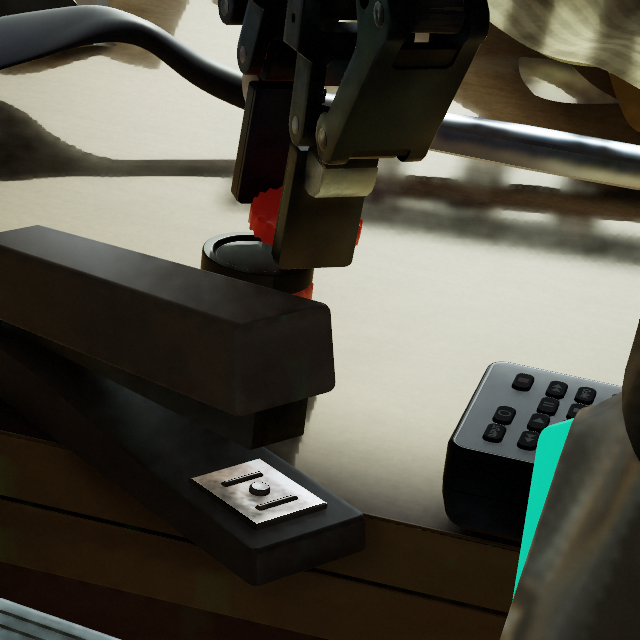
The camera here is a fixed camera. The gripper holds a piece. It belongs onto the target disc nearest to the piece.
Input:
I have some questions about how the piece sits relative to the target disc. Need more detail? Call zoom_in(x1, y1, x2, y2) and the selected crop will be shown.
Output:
zoom_in(170, 70, 480, 380)
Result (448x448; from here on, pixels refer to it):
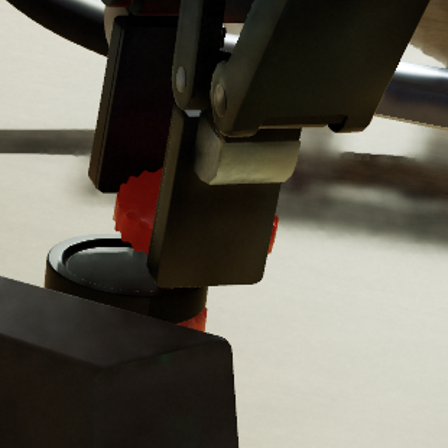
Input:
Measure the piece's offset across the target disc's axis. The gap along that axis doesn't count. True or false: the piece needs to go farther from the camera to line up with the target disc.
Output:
False
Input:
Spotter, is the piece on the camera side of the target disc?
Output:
No
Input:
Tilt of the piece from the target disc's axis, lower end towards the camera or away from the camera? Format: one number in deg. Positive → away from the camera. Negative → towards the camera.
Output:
6
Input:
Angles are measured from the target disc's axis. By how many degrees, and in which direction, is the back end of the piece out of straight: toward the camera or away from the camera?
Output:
6°, toward the camera
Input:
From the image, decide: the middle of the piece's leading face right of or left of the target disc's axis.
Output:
Right
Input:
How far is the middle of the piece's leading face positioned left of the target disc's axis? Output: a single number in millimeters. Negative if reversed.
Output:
-11.9
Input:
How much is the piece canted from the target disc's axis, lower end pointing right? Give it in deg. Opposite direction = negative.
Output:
-3
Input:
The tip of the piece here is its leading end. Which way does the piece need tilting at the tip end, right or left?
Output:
Right
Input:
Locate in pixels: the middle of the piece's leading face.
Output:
[193, 233]
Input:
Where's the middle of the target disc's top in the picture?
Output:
[128, 264]
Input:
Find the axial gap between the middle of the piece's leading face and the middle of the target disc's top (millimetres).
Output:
5.7
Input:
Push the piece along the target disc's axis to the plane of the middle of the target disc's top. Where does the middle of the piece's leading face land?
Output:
[190, 260]
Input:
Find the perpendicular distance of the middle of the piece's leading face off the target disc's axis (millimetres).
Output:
13.1
